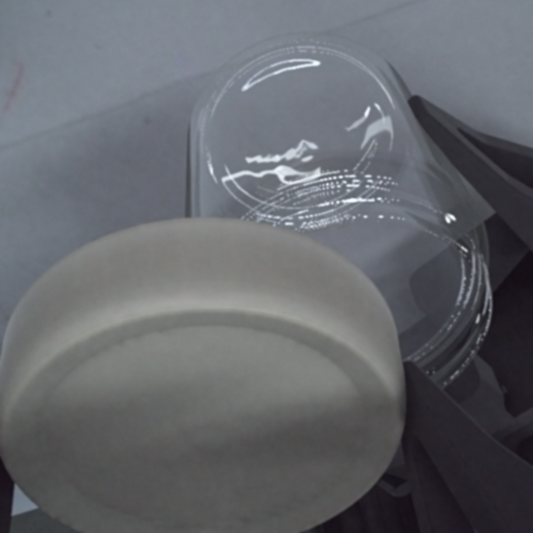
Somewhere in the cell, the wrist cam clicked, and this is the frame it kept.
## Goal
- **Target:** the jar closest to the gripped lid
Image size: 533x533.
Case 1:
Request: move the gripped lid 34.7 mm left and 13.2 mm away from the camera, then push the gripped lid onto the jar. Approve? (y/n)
No. That move goes the wrong way. Move the gripped lid 34.7 mm right and 13.2 mm away from the camera. Then slide it straight on.
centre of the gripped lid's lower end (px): (207, 373)
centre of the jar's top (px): (351, 334)
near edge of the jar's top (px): (344, 216)
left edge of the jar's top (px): (206, 357)
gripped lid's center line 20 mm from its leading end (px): (207, 450)
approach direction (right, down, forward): [-0.12, -0.61, 0.79]
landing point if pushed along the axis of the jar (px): (206, 317)
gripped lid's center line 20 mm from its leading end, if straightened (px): (209, 449)
